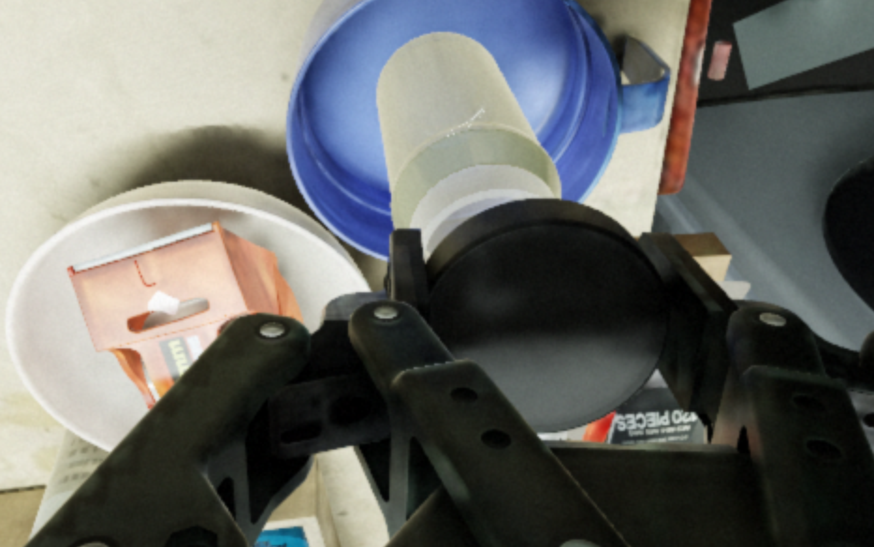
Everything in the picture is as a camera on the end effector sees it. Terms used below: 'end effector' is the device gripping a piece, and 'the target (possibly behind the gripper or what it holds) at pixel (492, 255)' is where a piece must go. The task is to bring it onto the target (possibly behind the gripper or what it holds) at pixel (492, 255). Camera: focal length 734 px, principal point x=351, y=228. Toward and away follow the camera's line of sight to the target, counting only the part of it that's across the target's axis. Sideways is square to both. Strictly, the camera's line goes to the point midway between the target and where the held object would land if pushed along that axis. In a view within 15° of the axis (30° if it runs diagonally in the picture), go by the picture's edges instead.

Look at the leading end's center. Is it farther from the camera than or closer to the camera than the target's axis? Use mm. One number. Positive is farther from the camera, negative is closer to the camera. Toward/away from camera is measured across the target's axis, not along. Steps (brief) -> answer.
Leading end at x=532, y=306, target at x=492, y=255
Gap along the axis ≈ 33.2 mm
Pushed straight on, it lands at x=499, y=218
Its miss has a component of 32.6 px closer to the camera
Scale that way ≈ 3.14 px/mm
Offset = 32.6 / 3.14 = 10.4 mm
Answer: -10.4
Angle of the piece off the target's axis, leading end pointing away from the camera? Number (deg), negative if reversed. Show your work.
Leading end at x=532, y=306
10 mm back along its center line: x=540, y=332
If it were straight, that would be at x=544, y=339
The difference has a component of 7.0 px closer to the camera
At about 3.58 px/mm, that's 7.0 / 3.58 = 2.0 mm
Its rear end leans asin(2.0 / 10) = 12° that way, so its leading end points farther from the camera
Answer: 12
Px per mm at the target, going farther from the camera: 3.0
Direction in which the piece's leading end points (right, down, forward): [0.05, -0.41, 0.91]
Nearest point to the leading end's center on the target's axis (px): x=523, y=346
